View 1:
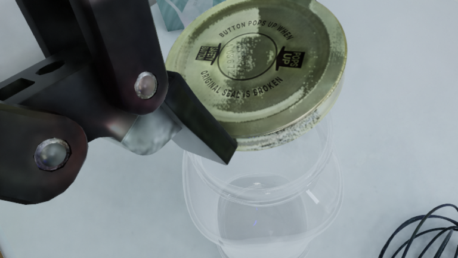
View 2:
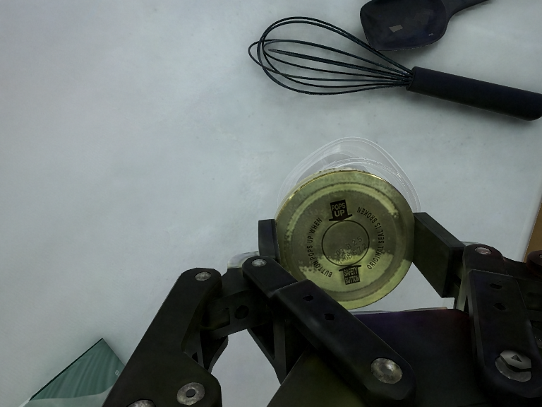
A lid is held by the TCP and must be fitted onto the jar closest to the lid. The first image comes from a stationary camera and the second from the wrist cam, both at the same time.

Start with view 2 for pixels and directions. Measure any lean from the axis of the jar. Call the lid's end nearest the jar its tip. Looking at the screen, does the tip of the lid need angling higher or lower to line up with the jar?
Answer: Lower
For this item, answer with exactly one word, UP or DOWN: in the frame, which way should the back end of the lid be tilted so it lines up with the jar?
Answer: UP
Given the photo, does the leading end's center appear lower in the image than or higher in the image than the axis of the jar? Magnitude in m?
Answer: lower, 0.0070 m
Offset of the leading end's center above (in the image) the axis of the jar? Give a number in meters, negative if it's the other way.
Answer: -0.0070
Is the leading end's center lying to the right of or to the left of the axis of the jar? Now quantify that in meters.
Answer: left, 0.0108 m
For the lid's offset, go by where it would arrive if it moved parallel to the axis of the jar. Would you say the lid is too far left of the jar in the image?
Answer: Yes
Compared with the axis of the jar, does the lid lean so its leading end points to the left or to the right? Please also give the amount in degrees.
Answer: left, 7 degrees
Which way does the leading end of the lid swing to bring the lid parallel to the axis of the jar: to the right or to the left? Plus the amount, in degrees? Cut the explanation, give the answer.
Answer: right, 7 degrees
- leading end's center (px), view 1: (252, 72)
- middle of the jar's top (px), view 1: (256, 122)
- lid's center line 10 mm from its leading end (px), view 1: (247, 55)
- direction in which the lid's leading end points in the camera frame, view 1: [0.27, 0.46, 0.85]
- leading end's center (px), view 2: (339, 236)
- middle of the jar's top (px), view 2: (358, 217)
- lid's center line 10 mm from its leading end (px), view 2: (344, 243)
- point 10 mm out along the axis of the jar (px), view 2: (361, 220)
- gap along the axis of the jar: 0.0153 m
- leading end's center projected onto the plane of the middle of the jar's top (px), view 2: (336, 231)
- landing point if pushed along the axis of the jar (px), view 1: (254, 97)
